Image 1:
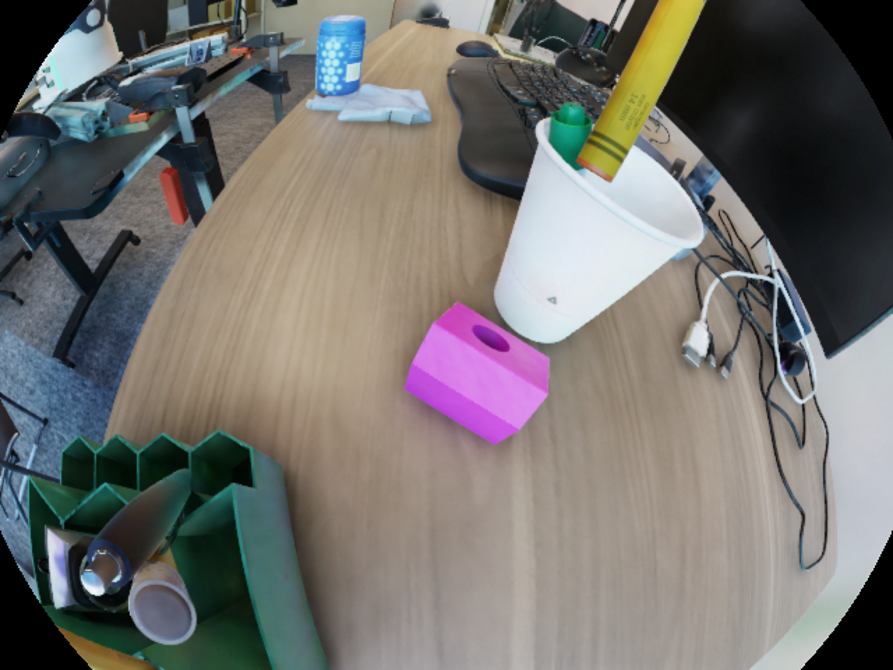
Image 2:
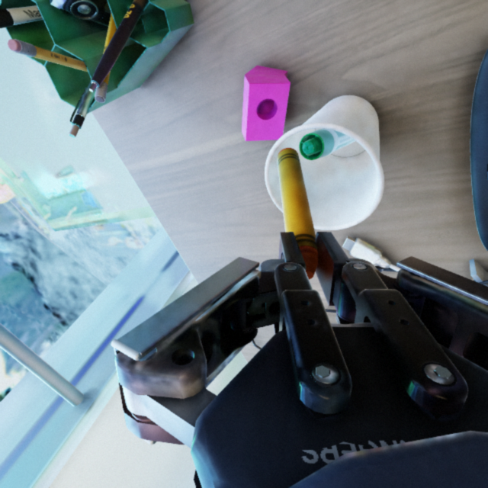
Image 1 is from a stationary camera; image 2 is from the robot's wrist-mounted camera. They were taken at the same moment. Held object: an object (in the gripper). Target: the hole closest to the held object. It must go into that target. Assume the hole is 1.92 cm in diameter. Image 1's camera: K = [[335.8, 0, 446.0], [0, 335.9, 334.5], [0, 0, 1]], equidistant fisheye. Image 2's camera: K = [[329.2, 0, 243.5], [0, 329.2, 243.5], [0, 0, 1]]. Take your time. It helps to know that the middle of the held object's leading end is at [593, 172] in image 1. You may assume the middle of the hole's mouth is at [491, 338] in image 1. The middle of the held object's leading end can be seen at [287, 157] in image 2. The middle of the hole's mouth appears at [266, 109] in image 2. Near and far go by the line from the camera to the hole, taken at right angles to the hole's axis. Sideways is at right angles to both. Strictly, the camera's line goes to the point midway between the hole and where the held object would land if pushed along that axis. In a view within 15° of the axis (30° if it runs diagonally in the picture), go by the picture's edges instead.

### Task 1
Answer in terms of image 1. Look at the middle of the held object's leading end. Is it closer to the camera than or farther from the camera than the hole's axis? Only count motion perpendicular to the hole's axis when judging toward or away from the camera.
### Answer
Closer
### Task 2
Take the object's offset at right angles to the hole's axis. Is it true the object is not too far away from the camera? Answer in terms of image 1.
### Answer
Yes
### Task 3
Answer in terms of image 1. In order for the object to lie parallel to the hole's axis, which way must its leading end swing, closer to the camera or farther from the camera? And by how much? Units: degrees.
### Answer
Closer, 11 degrees
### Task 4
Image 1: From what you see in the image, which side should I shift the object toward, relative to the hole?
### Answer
The left
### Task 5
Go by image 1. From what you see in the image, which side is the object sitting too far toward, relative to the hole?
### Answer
The right
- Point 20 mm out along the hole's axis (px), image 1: [515, 299]
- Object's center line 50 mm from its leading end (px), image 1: [649, 68]
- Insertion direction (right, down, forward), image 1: [-0.45, 0.79, 0.42]
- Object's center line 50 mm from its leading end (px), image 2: [294, 198]
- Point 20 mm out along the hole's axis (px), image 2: [272, 119]
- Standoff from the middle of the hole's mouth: 80.5 mm
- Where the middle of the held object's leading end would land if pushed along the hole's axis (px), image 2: [263, 110]
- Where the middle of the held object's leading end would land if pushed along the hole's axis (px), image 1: [491, 341]
